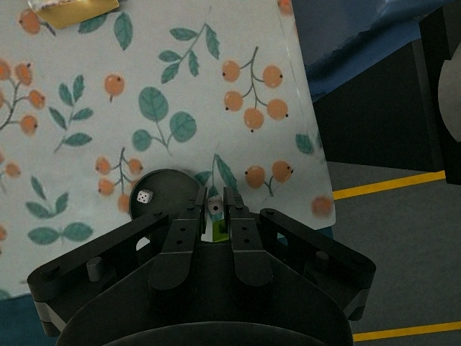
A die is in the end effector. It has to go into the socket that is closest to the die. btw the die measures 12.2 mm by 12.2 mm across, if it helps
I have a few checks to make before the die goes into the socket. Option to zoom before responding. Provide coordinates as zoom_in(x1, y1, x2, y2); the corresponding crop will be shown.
zoom_in(170, 170, 270, 270)
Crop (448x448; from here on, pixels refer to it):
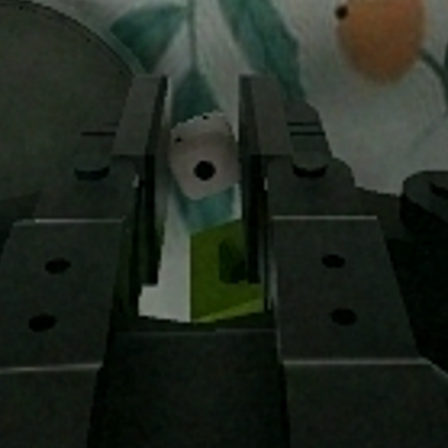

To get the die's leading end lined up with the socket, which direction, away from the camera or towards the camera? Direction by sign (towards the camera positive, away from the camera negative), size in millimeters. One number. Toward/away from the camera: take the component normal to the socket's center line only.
2.5

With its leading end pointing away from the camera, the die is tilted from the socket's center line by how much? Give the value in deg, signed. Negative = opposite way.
-6

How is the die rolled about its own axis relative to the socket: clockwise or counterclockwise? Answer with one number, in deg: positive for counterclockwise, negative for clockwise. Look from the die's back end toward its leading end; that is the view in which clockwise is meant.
0

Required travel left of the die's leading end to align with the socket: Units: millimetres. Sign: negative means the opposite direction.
-0.2

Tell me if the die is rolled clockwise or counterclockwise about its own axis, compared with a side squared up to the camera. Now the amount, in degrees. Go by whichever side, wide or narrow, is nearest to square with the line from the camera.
clockwise, 12°
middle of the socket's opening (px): (251, 252)
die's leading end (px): (217, 180)
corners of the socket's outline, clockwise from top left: (217, 240), (281, 218), (288, 264), (219, 288)
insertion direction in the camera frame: [0.33, 0.85, 0.41]
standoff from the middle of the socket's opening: 16.8 mm
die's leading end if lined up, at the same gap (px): (221, 187)
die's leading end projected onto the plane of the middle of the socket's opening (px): (247, 245)
